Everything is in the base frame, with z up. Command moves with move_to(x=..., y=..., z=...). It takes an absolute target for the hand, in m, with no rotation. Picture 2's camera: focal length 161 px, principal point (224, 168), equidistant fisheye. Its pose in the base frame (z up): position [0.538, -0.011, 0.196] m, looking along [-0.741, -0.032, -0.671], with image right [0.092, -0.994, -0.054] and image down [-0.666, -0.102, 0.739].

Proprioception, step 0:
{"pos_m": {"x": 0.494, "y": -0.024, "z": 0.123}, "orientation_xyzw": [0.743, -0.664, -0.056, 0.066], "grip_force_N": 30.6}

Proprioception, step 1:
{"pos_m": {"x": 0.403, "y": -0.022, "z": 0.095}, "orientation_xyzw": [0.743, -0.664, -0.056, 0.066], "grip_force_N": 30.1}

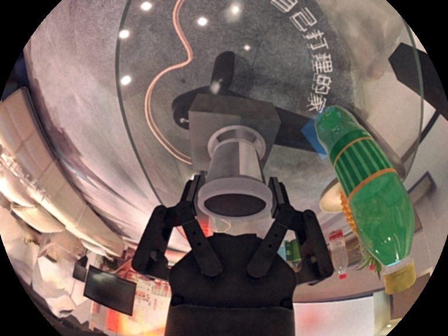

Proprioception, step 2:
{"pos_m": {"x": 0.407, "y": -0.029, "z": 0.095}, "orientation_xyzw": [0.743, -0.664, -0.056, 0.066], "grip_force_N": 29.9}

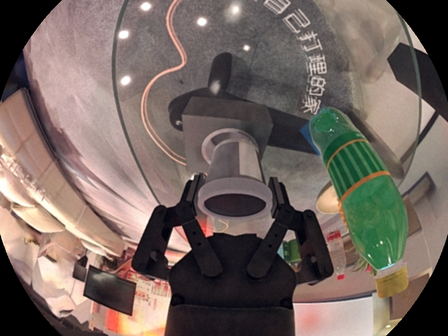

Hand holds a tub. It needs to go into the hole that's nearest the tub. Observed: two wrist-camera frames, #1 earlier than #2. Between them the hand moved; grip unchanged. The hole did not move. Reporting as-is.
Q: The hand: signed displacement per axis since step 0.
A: {"x": -0.087, "y": -0.005, "z": -0.028}
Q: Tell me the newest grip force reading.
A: 29.9 N
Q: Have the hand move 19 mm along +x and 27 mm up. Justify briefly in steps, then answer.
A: Now at {"x": 0.407, "y": -0.029, "z": 0.095}
Move by {"x": 0.019, "y": 0.000, "z": 0.027}
x: 0.407 + 0.019 = 0.426
y: -0.029 + 0.000 = -0.029
z: 0.095 + 0.027 = 0.122
Answer: move_to(x=0.426, y=-0.029, z=0.122)
